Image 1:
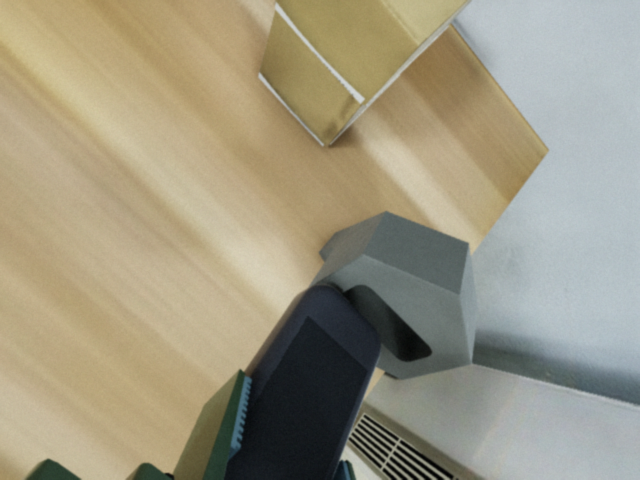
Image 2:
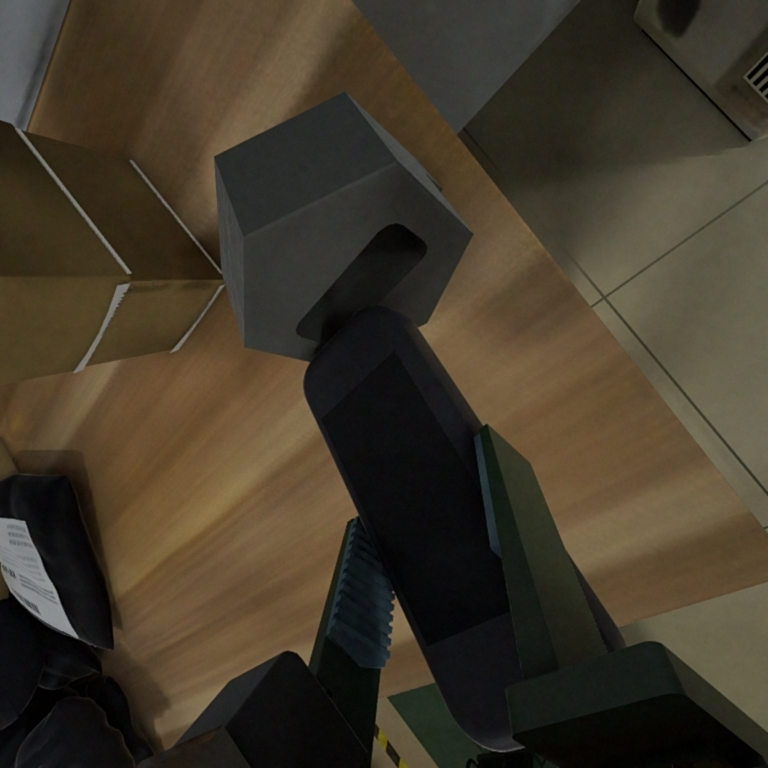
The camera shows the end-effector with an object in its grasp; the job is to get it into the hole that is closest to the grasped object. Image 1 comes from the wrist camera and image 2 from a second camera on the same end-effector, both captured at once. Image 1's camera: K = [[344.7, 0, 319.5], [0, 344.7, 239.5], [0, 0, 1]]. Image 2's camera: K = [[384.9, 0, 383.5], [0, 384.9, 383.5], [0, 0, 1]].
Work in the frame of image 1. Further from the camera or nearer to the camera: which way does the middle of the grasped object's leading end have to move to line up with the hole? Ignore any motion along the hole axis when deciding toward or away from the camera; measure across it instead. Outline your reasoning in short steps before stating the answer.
Image 1: leading end at [345, 309], hole at [384, 325]
Image 2: leading end at [345, 338], hole at [359, 291]
Let g be the gap along the axis, d the offset away from image 1's camera, and s the offset to the right in image 1
s ≈ -26.1 mm
In image 1 it looks 0.3 mm out along the axis: 0.78 g + 0.63 d + 0.05 s = 0.3
In image 2 it looks -16.4 mm across the axis (right is positive): 0.83 d + 0.56 s = -16.4
Solving: g = 3.8 mm, d = -2.1 mm
Answer: further
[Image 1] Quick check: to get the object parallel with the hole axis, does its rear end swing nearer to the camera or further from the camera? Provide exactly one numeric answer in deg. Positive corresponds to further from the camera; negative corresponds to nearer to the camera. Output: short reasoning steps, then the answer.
If it were straight, the object would be seen about 51° from end-on
It's seen about 56° from end-on
Its rear end leans 56 - 51 = 5° further from the camera, so its leading end points nearer to the camera
Answer: -5
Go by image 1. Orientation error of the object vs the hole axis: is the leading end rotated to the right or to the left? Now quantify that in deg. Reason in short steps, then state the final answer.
Leading end at [345, 309]
50 mm back along its center line: [310, 377]
If it were straight, that would be at [312, 375]
The difference has a component of 1.4 px to the left
At about 1.87 px/mm, that's 1.4 / 1.87 = 0.7 mm
Its rear end leans asin(0.7 / 50) = 1° that way, so its leading end points to the right
Answer: 1 deg right
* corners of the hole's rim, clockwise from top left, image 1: [334, 297], [364, 281], [437, 354], [402, 363]
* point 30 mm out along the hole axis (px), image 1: [370, 363]
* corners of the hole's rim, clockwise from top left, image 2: [391, 216], [433, 248], [335, 346], [288, 333]
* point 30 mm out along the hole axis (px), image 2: [387, 344]
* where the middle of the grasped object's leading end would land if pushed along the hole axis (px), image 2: [342, 333]
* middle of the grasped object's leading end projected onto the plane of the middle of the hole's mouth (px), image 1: [347, 305]
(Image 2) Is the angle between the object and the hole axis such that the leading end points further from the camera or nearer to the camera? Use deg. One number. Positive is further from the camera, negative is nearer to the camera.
-3
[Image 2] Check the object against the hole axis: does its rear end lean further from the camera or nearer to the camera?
further
